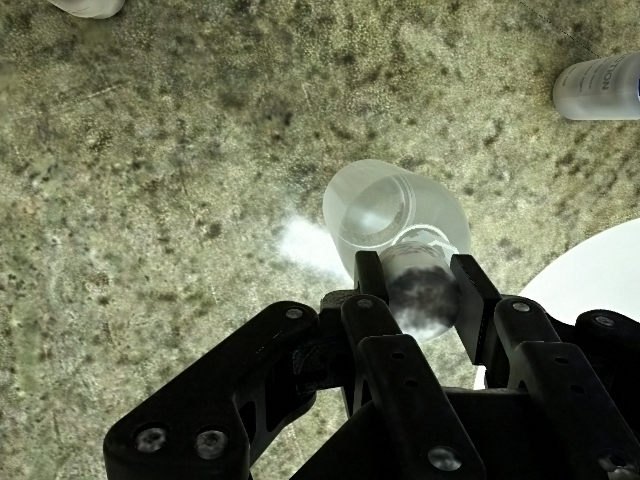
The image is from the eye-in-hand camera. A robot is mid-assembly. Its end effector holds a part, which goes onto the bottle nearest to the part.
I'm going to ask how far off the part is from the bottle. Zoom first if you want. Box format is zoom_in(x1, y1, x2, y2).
zoom_in(290, 170, 510, 390)
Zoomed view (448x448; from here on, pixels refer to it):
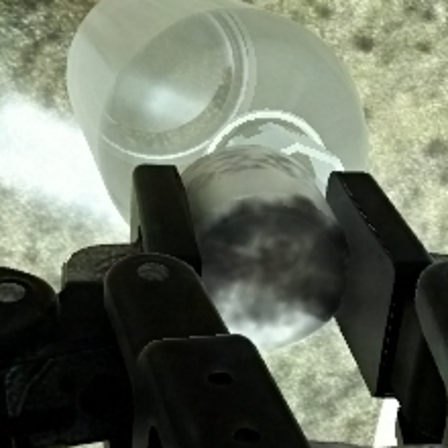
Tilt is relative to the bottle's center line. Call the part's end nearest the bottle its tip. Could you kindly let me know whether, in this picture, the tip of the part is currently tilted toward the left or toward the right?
The tip is tilted toward the right.
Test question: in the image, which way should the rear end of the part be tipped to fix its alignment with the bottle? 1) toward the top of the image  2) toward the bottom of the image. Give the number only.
1
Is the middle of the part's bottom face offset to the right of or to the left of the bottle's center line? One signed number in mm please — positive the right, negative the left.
-12
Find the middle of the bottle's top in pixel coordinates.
(294, 203)
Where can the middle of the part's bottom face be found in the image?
(242, 219)
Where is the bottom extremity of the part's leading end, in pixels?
(237, 290)
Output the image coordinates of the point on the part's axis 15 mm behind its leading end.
(257, 258)
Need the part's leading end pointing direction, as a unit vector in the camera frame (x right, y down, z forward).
[0.01, -0.35, 0.94]
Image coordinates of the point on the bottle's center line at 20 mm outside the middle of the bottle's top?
(329, 236)
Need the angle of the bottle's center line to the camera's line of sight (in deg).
23 degrees
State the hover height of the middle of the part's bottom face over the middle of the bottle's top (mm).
10 mm
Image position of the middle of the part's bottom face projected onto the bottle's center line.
(311, 219)
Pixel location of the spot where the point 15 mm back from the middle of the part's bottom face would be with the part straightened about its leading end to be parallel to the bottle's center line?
(264, 246)
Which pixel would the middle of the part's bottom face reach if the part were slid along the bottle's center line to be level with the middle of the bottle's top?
(229, 203)
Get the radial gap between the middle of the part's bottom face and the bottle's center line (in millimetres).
12 mm
